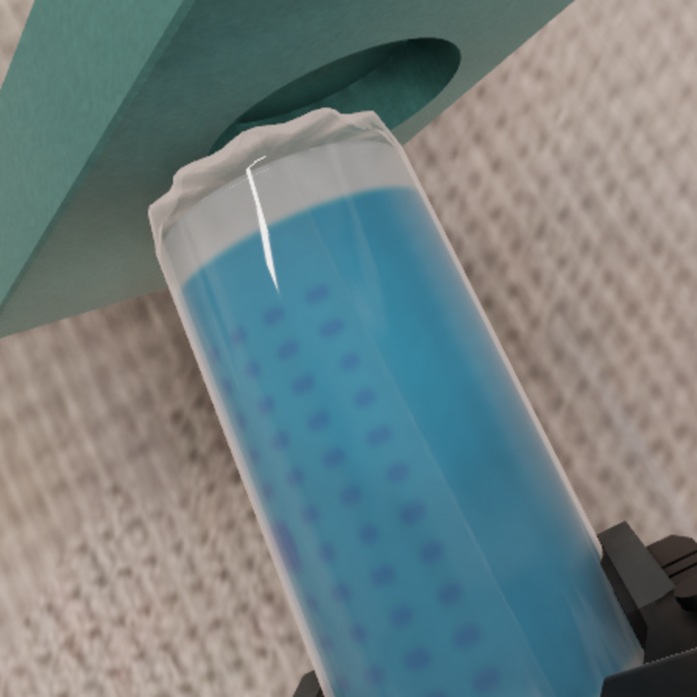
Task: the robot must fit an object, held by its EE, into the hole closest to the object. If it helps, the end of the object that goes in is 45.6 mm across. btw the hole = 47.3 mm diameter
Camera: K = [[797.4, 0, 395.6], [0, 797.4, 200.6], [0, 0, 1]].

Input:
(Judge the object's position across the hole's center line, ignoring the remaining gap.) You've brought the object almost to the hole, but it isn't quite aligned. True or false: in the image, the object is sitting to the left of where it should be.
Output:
True
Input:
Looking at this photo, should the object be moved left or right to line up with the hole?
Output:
It should be moved right.
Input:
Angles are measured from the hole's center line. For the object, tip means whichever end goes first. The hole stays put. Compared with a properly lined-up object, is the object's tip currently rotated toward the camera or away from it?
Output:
The tip is rotated 5° away from the camera.
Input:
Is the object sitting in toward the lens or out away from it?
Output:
out
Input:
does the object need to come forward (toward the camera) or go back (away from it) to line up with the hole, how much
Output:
forward, 5 mm
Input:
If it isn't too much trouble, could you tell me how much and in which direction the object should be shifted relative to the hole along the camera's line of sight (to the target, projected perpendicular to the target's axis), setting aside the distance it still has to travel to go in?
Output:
5 mm toward the camera
